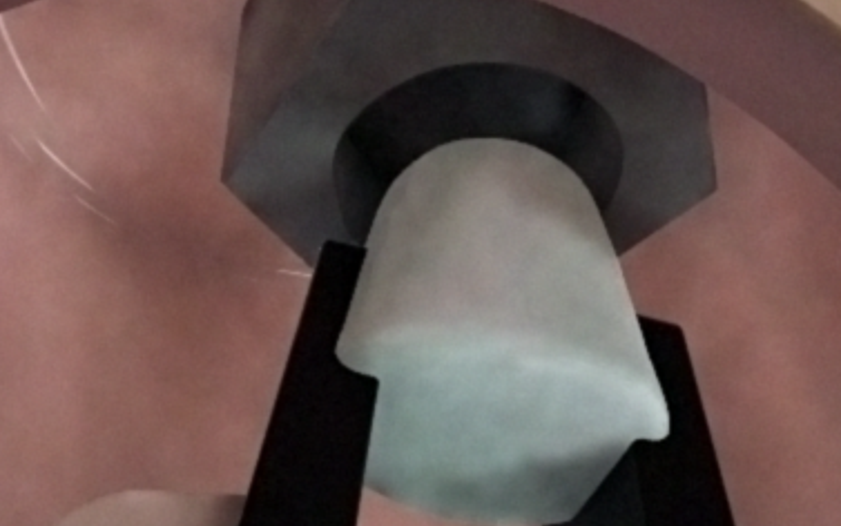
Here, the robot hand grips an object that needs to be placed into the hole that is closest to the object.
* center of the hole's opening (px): [481, 189]
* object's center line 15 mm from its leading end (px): [487, 332]
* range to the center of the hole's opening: 8.0 cm
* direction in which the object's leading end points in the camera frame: [0.08, -0.65, 0.76]
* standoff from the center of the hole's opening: 5 mm
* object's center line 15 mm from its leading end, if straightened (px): [507, 354]
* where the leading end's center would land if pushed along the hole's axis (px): [482, 205]

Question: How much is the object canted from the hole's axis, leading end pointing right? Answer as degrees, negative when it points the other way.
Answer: 6.1

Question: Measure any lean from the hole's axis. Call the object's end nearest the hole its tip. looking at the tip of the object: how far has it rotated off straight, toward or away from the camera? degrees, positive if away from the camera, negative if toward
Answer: +16.0°

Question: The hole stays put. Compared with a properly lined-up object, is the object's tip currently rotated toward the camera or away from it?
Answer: The tip is rotated 16.0° away from the camera.

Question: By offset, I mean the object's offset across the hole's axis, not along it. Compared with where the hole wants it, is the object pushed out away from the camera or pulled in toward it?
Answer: Pushed out
